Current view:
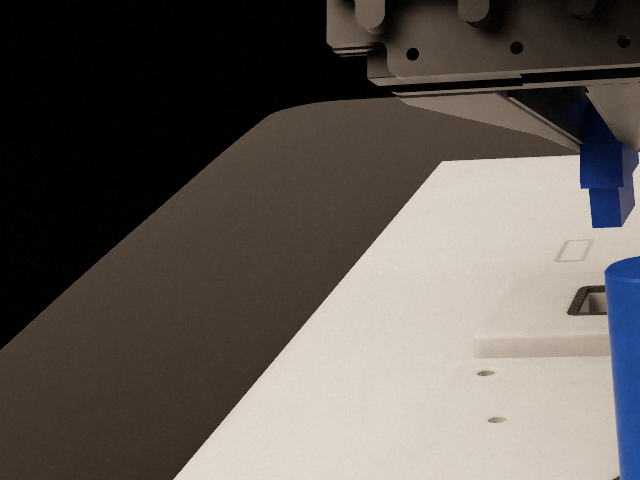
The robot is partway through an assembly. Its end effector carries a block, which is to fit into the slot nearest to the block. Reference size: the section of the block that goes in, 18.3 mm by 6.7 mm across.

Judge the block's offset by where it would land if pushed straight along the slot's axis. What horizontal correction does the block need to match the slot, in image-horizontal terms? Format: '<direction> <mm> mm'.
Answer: left 5.1 mm
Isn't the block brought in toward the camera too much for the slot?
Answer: Yes
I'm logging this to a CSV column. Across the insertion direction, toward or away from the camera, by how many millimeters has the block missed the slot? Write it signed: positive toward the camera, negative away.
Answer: 8.3
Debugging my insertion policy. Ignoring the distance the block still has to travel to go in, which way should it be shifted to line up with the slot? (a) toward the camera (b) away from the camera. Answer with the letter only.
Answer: b
